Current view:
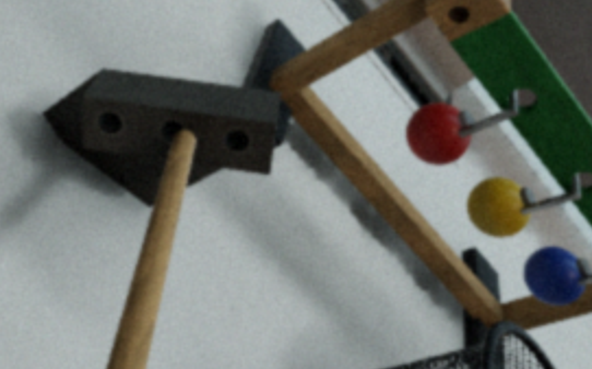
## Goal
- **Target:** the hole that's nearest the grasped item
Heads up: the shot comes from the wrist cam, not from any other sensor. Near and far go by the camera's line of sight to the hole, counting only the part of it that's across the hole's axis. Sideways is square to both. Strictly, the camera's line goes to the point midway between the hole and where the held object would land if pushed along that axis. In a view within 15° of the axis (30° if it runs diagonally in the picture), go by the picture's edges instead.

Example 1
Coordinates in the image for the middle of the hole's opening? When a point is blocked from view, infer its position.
(172, 131)
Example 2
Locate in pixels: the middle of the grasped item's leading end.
(184, 138)
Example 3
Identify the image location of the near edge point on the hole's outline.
(176, 121)
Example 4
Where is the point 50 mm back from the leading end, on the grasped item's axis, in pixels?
(165, 213)
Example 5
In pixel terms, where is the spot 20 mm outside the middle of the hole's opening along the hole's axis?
(161, 159)
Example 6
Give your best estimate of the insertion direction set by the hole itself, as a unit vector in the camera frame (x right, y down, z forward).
[0.14, -0.42, 0.90]
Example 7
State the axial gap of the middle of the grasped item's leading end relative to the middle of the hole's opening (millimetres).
3.6 mm
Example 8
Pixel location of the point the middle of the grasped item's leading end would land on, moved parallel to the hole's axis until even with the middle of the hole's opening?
(186, 134)
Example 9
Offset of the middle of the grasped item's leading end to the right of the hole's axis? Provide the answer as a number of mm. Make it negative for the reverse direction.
4.9
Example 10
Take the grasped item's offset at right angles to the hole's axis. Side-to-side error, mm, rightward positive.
4.9 mm
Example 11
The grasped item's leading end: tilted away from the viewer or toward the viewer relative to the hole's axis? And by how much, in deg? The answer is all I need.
away, 4.3°
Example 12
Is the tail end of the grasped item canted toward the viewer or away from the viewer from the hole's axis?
toward
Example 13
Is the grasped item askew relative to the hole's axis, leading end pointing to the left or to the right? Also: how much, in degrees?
left, 2.6°
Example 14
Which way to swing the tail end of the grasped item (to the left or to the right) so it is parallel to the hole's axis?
left
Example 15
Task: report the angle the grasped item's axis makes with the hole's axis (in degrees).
5.0°
